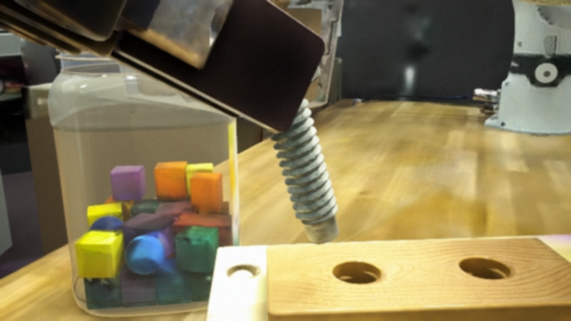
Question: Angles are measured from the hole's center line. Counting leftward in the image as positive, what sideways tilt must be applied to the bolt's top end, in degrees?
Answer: -15°
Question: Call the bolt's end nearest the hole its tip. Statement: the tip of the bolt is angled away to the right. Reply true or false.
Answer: true
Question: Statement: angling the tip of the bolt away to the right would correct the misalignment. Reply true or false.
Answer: false
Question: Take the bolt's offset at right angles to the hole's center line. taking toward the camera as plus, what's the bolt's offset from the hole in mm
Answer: +5.2 mm
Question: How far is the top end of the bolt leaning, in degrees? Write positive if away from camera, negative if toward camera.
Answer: -7°
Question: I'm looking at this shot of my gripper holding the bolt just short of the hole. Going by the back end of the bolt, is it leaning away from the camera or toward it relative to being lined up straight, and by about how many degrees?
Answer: Toward the camera, 7°
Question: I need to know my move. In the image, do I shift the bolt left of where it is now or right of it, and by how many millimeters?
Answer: Right of it, 8.9 mm
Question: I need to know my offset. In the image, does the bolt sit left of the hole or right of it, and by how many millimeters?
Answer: Left of it, 8.9 mm
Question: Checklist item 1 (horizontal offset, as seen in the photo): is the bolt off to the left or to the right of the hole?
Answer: Left
